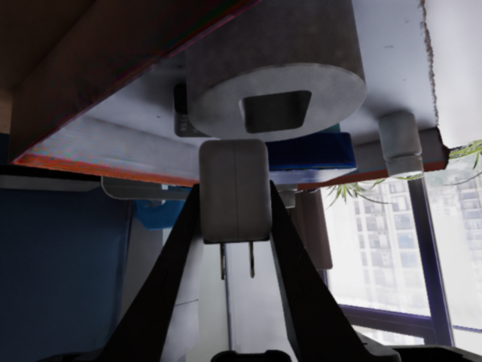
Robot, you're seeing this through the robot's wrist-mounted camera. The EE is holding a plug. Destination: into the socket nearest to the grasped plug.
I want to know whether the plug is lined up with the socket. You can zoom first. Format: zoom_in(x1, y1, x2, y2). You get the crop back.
zoom_in(50, 92, 320, 362)
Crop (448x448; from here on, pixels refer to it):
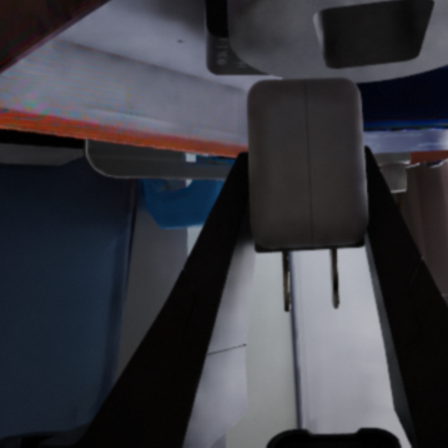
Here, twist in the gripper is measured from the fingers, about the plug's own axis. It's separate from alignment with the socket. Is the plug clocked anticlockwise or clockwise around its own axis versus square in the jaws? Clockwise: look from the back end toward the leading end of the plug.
clockwise
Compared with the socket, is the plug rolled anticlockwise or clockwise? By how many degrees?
10 degrees clockwise
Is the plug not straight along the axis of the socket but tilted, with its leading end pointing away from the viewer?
no
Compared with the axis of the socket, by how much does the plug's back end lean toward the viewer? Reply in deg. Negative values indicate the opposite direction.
-3
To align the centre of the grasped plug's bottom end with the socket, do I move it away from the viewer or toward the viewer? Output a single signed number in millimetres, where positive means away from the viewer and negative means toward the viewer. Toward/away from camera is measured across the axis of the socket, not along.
+2
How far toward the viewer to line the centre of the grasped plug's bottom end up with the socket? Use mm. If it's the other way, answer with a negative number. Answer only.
-2
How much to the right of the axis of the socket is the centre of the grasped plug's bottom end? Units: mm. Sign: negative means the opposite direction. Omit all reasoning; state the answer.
-22
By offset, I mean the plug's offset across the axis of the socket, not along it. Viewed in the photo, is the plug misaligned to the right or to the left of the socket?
Left
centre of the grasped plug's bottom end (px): x=301, y=92
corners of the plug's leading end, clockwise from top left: x=250, y=76, x=355, y=72, x=339, y=104, x=259, y=107
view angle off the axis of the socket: 67 degrees
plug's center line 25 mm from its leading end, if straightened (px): x=307, y=180
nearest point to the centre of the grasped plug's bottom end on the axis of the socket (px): x=377, y=87
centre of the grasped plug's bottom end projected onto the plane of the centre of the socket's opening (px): x=297, y=43
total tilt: 3 degrees
